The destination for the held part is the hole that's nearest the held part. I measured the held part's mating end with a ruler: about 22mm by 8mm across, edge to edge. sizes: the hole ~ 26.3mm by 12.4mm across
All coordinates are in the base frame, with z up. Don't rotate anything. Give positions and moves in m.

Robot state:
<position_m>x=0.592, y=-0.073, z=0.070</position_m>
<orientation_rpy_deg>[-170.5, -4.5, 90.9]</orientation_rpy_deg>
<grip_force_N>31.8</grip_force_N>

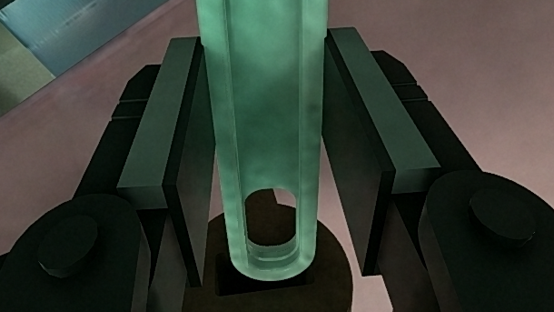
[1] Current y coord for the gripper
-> -0.073 m

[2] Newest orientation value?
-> [-170.5, -4.5, 90.9]
